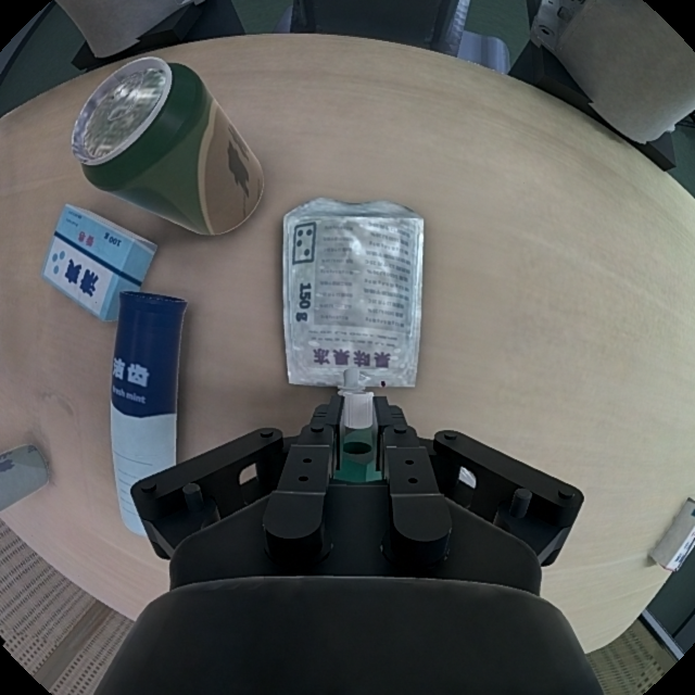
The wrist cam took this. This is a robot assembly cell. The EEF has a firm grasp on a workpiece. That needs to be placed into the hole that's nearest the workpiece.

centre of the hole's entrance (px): [356, 447]
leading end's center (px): [358, 426]
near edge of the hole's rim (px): [356, 454]
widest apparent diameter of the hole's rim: 31 px
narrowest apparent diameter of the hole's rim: 13 px
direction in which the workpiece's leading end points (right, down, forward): [-0.01, 1.00, -0.06]
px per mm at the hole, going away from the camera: 0.8
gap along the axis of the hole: 13 mm
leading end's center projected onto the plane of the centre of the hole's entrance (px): [357, 450]

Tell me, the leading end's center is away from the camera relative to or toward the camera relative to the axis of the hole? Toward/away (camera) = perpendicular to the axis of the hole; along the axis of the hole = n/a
toward

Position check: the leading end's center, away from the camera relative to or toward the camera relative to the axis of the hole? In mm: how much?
4 mm toward

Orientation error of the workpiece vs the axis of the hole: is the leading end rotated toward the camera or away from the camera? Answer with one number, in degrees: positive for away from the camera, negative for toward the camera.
-10

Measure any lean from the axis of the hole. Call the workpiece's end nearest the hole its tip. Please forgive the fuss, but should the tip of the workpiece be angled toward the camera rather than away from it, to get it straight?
No
